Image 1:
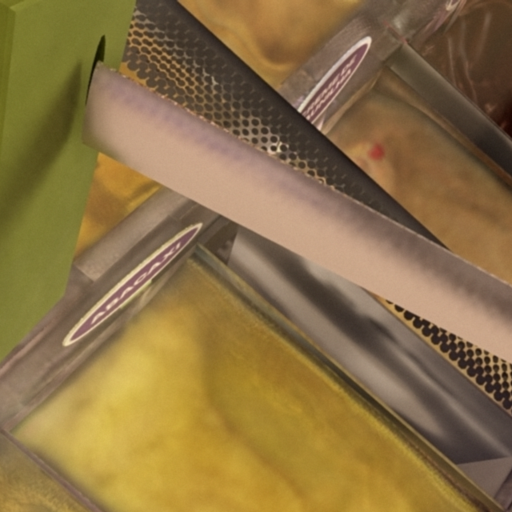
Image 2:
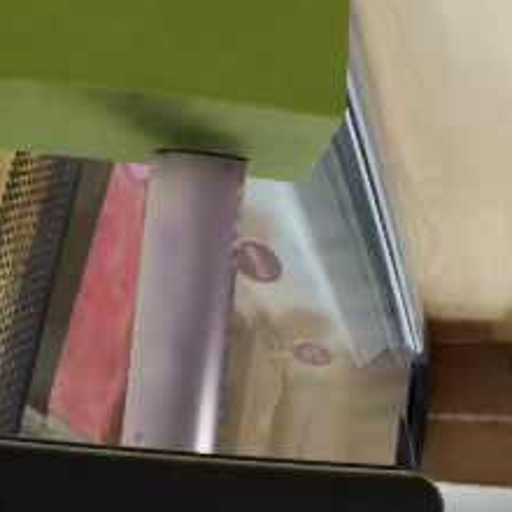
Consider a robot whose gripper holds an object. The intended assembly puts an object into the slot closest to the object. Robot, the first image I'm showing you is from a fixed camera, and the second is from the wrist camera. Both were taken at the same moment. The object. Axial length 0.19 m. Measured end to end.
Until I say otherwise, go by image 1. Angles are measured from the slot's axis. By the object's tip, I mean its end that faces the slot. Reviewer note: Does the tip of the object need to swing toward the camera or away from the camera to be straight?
The tip needs to swing 4° away from the camera.
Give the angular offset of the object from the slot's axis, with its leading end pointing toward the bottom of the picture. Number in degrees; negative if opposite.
+3
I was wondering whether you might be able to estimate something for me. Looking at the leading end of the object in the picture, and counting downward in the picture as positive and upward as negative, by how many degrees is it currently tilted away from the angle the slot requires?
+3°
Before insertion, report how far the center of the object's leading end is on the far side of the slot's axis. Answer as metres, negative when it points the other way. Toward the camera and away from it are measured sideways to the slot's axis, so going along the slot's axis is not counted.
-0.0034
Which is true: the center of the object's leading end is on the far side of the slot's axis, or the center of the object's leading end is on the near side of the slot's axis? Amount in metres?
near side, 0.0034 m
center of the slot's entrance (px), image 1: [94, 80]
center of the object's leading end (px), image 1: [89, 103]
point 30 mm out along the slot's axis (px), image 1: [254, 177]
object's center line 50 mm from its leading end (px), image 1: [361, 247]
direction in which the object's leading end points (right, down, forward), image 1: [-0.88, -0.44, -0.20]
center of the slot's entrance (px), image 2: [202, 155]
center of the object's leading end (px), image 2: [199, 156]
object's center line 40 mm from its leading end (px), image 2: [176, 387]
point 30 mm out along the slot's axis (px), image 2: [186, 319]
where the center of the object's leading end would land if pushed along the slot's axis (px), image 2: [200, 144]
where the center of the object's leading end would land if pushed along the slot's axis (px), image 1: [77, 96]
